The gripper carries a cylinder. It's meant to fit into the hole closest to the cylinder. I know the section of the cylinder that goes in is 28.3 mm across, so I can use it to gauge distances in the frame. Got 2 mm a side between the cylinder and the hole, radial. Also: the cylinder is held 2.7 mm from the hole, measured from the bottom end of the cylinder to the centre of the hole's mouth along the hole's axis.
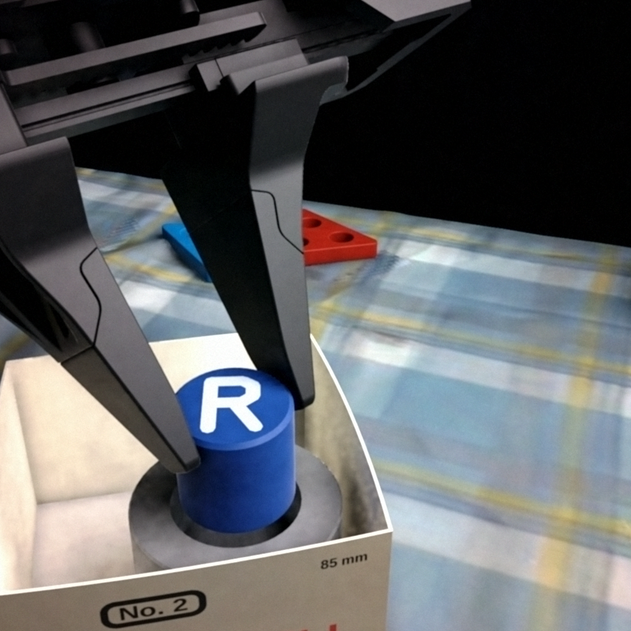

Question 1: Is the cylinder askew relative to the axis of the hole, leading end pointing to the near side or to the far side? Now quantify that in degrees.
Far side, 5°

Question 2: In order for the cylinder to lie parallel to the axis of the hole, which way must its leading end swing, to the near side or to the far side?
Near side

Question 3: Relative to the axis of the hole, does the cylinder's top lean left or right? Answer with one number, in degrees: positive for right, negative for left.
-1

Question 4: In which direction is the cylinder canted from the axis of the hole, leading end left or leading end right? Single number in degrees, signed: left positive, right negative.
-1

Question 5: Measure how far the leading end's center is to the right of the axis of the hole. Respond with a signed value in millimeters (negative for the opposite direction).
0

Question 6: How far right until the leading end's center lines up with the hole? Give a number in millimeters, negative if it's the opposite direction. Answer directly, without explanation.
0
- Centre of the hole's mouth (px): [236, 499]
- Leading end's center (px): [237, 491]
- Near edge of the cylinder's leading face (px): [239, 536]
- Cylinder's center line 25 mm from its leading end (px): [232, 415]
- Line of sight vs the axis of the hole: 47°
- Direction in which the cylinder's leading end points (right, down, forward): [0.01, 0.82, 0.57]
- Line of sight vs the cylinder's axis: 43°
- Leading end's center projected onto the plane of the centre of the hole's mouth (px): [238, 499]
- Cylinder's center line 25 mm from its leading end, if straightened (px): [233, 409]
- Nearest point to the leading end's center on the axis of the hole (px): [235, 491]
